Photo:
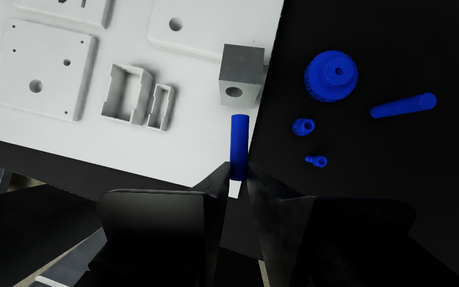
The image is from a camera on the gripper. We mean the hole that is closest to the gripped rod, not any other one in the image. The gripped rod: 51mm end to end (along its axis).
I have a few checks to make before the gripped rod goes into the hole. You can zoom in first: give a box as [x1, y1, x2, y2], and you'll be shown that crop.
[120, 0, 340, 220]
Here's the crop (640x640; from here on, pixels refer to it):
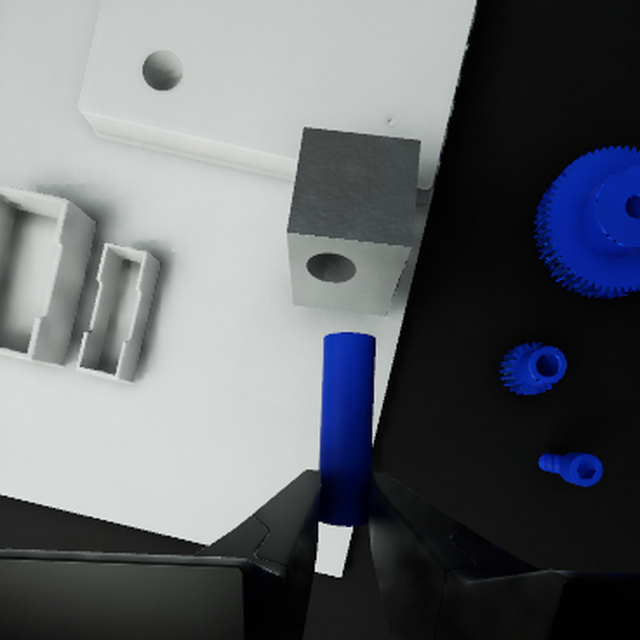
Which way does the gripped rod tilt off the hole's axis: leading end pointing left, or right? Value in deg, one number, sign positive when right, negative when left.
-5
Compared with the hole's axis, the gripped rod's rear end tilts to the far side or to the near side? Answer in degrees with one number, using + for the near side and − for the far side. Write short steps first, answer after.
If it were straight, the gripped rod would be seen about 65° from end-on
It's seen about 78° from end-on
Its rear end leans 78 - 65 = 13° to the far side, so its leading end points to the near side
Answer: -13
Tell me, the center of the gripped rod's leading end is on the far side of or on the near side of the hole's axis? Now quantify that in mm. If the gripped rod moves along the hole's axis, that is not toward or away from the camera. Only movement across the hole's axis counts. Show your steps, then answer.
Leading end at [349, 336], hole at [331, 268]
Gap along the axis ≈ 33.4 mm
Pushed straight in, it lands at [362, 229]
Its miss has a component of 42.0 px to the near side
Scale that way ≈ 1.98 px/mm
Offset = 42.0 / 1.98 = 21.2 mm
Answer: near side, 21.2 mm
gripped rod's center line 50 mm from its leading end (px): [342, 520]
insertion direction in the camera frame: [0.12, -0.97, 0.22]
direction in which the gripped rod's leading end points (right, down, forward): [0.04, -1.00, 0.01]
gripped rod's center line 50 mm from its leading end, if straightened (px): [327, 524]
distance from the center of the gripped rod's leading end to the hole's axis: 22.7 mm
